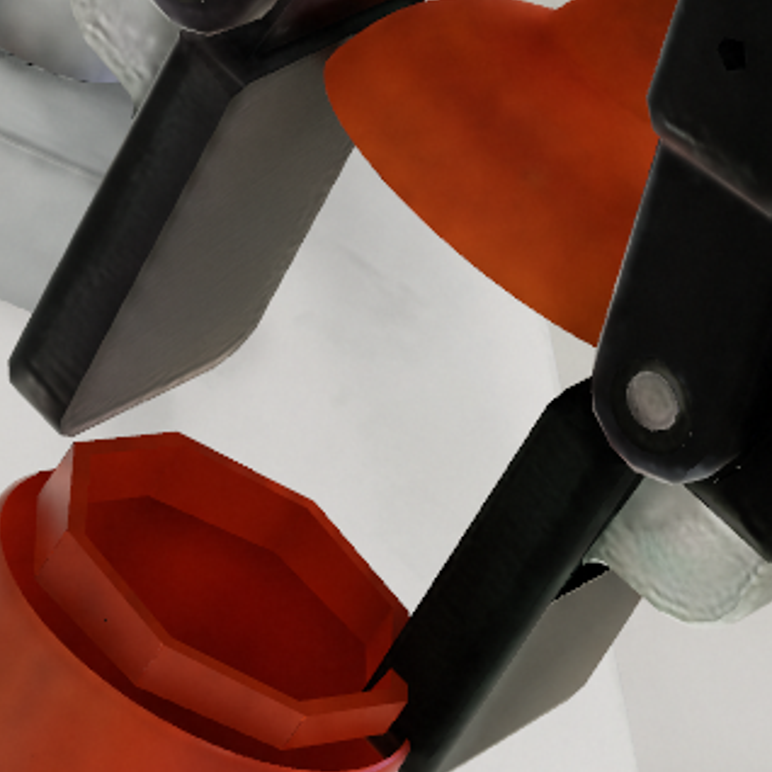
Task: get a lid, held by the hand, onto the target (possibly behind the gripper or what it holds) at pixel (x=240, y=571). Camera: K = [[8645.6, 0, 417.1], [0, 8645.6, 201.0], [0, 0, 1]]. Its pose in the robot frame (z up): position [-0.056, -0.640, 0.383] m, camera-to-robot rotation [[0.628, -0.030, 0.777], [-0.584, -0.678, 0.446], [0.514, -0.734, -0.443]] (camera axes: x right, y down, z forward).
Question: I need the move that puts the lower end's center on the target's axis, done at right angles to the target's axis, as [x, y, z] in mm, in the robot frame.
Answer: [-15.7, -6.9, 0.0]
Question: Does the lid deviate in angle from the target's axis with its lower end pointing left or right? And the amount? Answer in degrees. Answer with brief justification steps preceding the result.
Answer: Lower end at [519, 218]
10 mm back along its center line: [605, 114]
If it were straight, that would be at [592, 113]
The difference has a component of 10.9 px right
At about 14.2 px/mm, that's 10.9 / 14.2 = 0.8 mm
Its rear end leans asin(0.8 / 10) = 5° that way, so its lower end points left
So: 5° left
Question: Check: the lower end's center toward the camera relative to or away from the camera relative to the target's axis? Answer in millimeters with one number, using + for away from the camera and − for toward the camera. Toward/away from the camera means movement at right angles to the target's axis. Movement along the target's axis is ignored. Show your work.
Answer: Lower end at [519, 218], target at [240, 571]
Gap along the axis ≈ 26.9 mm
Pushed straight on, it lands at [325, 491]
Its miss has a component of 114.4 px away from the camera
Scale that way ≈ 6.72 px/mm
Offset = 114.4 / 6.72 = 17.0 mm
So: +17.0
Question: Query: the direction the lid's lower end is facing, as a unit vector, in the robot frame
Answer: [-0.17, -0.01, -0.99]
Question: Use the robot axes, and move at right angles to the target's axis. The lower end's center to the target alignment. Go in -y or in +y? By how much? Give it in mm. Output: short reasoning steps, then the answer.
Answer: Move right ≈ -1.7 mm, along [0.49, -0.87, 0.00]
Move away from the camera ≈ -17.0 mm, along [0.87, 0.49, 0.00]
y: -1.7 × -0.87 + -17.0 × 0.49 = -6.9 mm
So: 6.9 mm -y
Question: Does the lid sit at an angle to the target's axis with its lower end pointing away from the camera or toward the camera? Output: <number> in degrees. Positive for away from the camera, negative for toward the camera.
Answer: -9
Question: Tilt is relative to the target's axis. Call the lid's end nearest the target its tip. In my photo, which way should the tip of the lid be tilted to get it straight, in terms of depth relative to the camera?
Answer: Away from the camera
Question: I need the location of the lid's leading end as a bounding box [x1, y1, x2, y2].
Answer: [322, 51, 713, 389]
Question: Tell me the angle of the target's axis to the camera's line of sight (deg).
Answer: 61
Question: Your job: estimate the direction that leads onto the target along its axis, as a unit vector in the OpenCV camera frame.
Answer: [-0.51, 0.73, 0.44]
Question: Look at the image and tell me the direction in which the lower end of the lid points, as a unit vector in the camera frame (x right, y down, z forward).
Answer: [-0.61, 0.73, 0.30]
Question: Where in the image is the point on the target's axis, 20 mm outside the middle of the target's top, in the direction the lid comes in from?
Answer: [385, 365]
